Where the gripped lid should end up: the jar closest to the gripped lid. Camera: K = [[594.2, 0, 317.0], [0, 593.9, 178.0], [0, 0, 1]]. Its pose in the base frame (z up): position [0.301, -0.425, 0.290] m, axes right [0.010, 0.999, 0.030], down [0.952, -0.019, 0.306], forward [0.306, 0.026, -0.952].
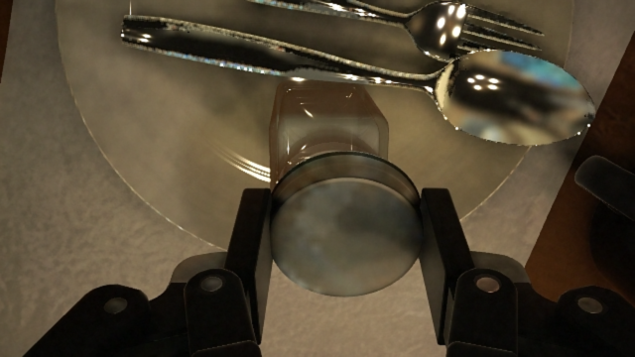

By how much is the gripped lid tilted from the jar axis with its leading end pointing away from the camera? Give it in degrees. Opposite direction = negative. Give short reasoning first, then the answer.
If it were straight, the gripped lid would be seen about 22° from end-on
It's seen about 37° from end-on
Its back end leans 37 - 22 = 15° farther from the camera, so its leading end points closer to the camera
=> -15
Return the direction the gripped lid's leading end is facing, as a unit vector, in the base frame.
[-0.27, 0.04, -0.96]
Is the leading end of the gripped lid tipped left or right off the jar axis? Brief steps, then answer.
Leading end at (344, 216)
10 mm back along its center line: (345, 238)
If it were straight, that would be at (346, 229)
The difference has a component of 3.0 px left
At about 3.74 px/mm, that's 3.0 / 3.74 = 0.8 mm
Its back end leans asin(0.8 / 10) = 5° that way, so its leading end points right
=> right
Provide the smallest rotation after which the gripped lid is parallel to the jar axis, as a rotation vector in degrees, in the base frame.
[-2, -16, 0]
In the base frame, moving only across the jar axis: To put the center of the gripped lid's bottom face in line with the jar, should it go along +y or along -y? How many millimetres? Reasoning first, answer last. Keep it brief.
Move right ≈ -2.5 mm, along [-0.17, 0.99, 0.00]
Move farther from the camera ≈ 1.9 mm, along [0.99, 0.17, 0.00]
y: -2.5 × 0.99 + 1.9 × 0.17 = -2.2 mm
=> 2.2 mm -y
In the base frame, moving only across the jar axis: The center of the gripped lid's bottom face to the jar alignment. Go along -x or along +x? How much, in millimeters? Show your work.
Move right ≈ -2.5 mm, along [-0.17, 0.99, 0.00]
Move farther from the camera ≈ 1.9 mm, along [0.99, 0.17, 0.00]
x: -2.5 × -0.17 + 1.9 × 0.99 = 2.3 mm
=> 2.3 mm +x
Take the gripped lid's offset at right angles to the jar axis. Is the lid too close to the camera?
Yes.
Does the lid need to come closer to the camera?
No.
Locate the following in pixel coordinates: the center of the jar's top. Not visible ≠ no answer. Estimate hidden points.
(332, 199)
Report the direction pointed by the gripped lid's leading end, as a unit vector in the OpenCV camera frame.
[0.00, -0.55, 0.84]
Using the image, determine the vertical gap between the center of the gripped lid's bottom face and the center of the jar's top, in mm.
20.7
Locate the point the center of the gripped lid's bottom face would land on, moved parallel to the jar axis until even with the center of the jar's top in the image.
(339, 192)
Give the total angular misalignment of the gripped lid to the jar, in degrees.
16
